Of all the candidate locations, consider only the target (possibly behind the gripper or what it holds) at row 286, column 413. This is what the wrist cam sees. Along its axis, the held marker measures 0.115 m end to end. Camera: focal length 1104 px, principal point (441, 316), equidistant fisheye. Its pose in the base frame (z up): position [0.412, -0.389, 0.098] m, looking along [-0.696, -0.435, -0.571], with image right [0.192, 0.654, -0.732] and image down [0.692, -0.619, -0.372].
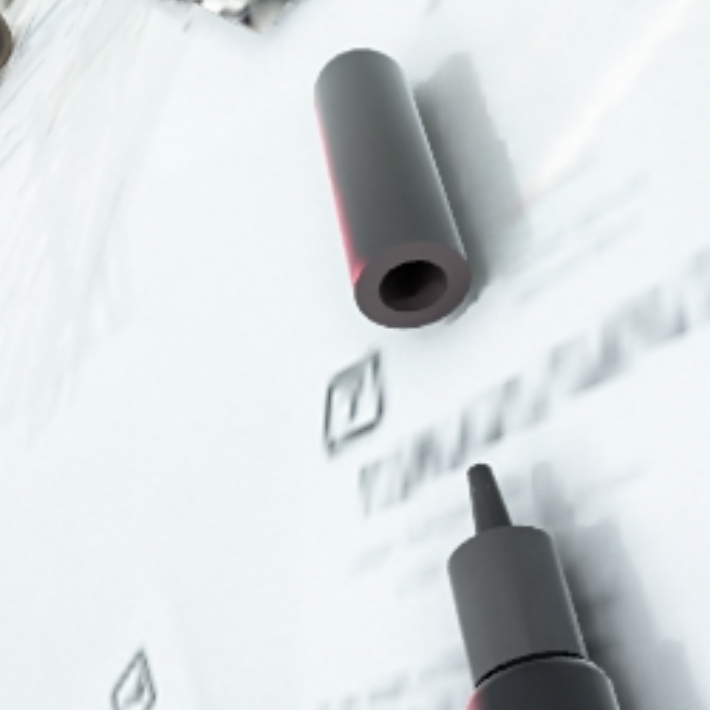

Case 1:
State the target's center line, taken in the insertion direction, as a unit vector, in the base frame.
[-1.00, 0.00, 0.02]
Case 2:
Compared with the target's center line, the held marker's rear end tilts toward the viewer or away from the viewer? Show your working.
If it were straight, the held marker would be seen about 55° from end-on
It's seen about 52° from end-on
Its rear end leans 55 - 52 = 3° toward the viewer, so its leading end points away from the viewer
=> toward
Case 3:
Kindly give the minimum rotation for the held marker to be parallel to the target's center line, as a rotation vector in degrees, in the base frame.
[0, 3, -1]
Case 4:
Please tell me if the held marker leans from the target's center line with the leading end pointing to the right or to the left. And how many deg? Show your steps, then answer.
Leading end at (478, 469)
20 mm back along its center line: (516, 619)
If it were straight, that would be at (522, 622)
The difference has a component of 4.6 px to the left
At about 9.89 px/mm, that's 4.6 / 9.89 = 0.5 mm
Its rear end leans asin(0.5 / 20) = 1° that way, so its leading end points to the right
=> 1 degree right
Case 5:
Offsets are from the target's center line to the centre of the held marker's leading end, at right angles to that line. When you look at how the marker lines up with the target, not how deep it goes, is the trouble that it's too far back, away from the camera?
Yes
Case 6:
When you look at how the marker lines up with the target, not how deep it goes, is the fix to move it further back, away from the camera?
No
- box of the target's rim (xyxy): [378, 260, 447, 311]
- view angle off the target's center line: 45 degrees
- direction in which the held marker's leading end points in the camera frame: [-0.17, -0.67, 0.72]
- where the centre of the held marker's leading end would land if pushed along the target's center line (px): (428, 293)
